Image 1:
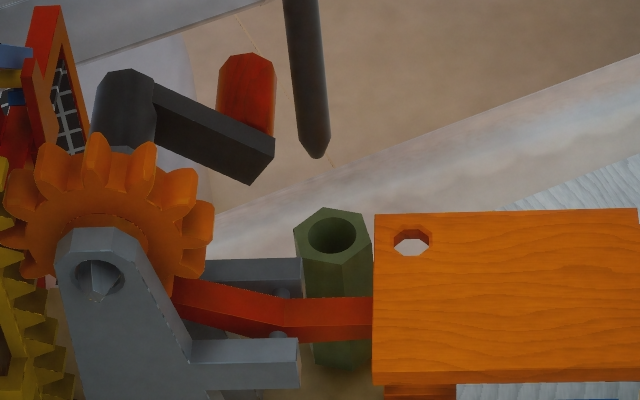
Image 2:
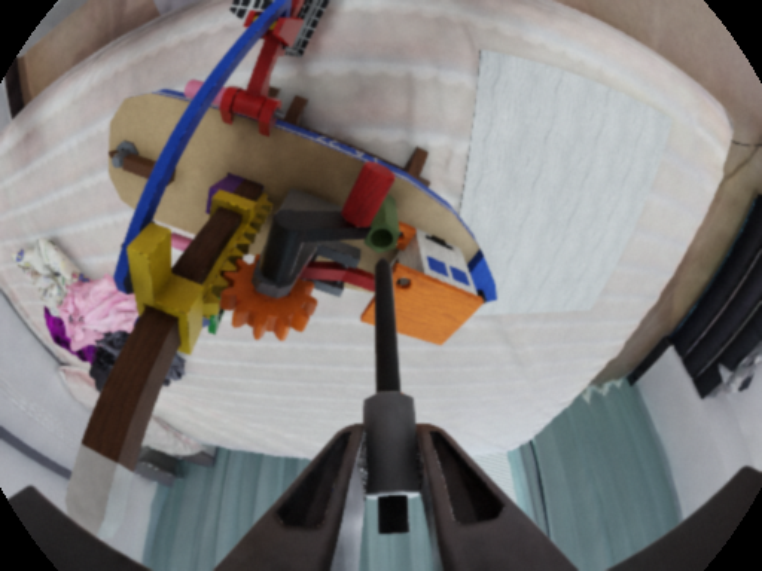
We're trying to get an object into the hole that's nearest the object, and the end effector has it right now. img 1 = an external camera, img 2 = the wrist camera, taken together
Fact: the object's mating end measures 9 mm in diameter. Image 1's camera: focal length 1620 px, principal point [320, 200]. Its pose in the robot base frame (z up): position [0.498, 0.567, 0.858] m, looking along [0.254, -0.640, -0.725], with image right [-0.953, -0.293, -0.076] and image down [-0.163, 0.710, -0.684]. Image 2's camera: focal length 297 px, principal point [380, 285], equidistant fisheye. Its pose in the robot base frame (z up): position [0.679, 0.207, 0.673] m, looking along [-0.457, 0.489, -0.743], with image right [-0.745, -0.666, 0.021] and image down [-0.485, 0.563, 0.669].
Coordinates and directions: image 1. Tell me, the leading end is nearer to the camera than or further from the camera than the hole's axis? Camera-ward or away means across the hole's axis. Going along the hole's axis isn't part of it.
further

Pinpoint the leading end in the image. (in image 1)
[316, 154]

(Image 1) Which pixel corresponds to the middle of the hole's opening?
[332, 235]

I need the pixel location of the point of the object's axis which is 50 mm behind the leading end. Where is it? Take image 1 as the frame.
[301, 13]

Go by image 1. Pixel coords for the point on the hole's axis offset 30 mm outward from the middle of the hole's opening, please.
[324, 161]

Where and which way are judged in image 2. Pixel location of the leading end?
[382, 260]

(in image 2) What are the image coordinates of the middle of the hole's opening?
[381, 238]

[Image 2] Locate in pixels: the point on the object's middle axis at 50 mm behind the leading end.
[386, 334]

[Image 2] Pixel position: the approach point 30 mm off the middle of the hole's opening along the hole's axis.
[383, 268]

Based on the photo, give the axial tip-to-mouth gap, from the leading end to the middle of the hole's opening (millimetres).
28.6 mm

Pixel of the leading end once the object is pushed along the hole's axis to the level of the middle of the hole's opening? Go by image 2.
[381, 232]

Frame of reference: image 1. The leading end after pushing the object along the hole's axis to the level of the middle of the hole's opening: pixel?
[324, 224]

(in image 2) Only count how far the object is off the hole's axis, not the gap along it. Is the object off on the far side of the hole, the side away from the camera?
No

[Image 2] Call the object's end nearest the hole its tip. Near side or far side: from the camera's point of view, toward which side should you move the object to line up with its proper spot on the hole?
Far side
